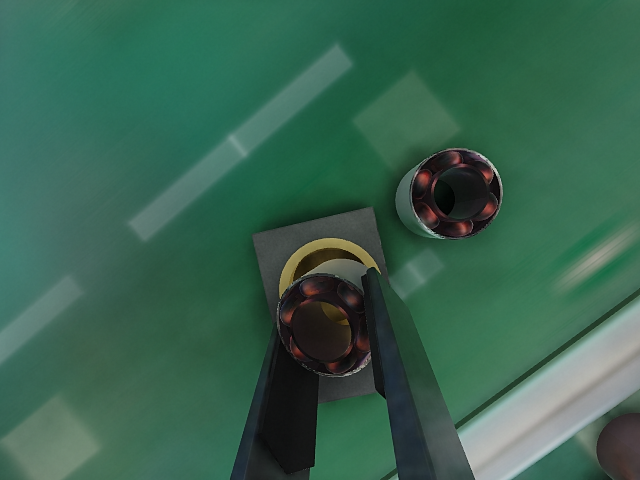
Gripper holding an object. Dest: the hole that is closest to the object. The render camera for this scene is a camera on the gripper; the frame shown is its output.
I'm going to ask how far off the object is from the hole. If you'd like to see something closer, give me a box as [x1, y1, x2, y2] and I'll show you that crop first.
[270, 200, 490, 420]
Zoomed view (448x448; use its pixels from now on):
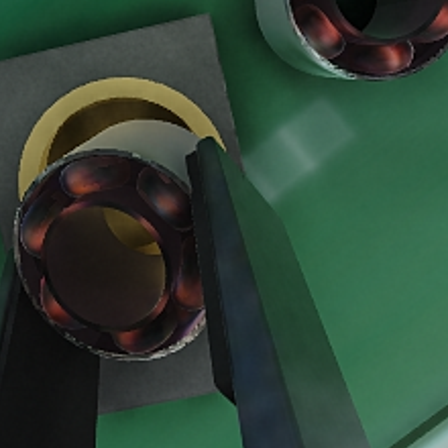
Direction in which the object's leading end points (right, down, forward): [0.32, -0.13, 0.94]
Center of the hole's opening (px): (124, 183)
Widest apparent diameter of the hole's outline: 174 px
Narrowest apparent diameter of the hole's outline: 170 px
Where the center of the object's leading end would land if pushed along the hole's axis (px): (149, 199)
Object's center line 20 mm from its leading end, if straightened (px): (153, 228)
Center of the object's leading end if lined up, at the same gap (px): (123, 189)
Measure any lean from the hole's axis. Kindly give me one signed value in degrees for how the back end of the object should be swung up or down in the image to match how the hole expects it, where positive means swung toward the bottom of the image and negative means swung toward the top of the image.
-5°
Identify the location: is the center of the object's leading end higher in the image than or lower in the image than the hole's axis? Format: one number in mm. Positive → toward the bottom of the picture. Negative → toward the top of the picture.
4.2
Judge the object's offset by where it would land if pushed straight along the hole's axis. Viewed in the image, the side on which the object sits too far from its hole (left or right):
Right
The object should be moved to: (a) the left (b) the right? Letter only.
a
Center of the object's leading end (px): (150, 205)
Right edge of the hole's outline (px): (211, 184)
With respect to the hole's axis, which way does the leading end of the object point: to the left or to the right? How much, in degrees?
Right, 16°
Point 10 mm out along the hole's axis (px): (123, 192)
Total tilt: 17°
